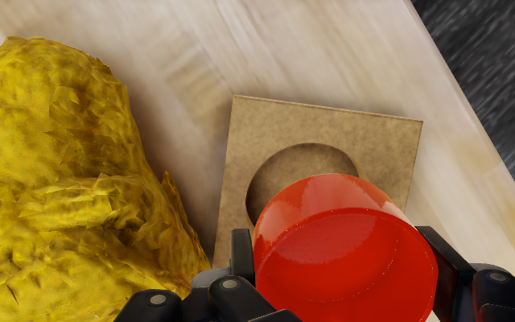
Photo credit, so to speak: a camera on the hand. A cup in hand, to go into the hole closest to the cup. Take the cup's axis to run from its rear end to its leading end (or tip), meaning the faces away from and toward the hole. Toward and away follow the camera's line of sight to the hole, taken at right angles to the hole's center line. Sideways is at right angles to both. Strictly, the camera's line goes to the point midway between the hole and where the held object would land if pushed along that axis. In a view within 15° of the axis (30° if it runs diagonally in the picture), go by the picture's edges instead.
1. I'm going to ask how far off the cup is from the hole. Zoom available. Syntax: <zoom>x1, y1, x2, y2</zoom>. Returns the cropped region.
<zoom>170, 12, 480, 322</zoom>
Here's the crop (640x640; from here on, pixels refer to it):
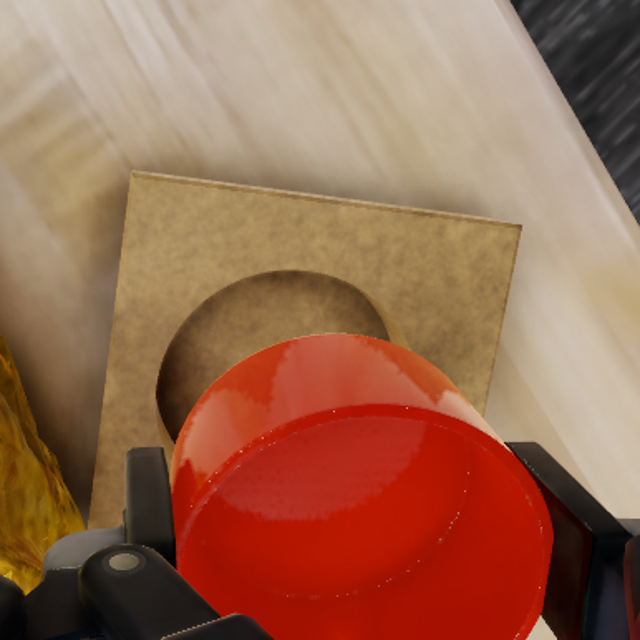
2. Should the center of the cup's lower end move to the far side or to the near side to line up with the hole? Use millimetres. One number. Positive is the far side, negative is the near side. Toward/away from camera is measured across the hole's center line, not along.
-4.0
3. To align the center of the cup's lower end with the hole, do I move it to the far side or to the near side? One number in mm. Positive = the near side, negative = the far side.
4.0
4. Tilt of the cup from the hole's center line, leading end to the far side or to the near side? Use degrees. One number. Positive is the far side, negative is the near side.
-8
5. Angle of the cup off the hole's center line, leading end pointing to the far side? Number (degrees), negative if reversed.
-8
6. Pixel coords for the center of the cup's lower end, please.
x=323, y=472
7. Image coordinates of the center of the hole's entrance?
x=287, y=401
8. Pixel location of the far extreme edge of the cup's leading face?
x=386, y=583
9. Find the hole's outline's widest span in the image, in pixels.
265
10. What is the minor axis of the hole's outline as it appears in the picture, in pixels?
252
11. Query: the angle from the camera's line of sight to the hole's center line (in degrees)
19
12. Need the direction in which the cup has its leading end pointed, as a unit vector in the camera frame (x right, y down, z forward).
[-0.03, -0.35, 0.94]
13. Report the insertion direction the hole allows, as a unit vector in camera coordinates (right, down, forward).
[-0.04, -0.18, 0.98]
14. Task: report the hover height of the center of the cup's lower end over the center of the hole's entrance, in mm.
36.5
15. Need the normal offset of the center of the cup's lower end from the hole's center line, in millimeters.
4.0
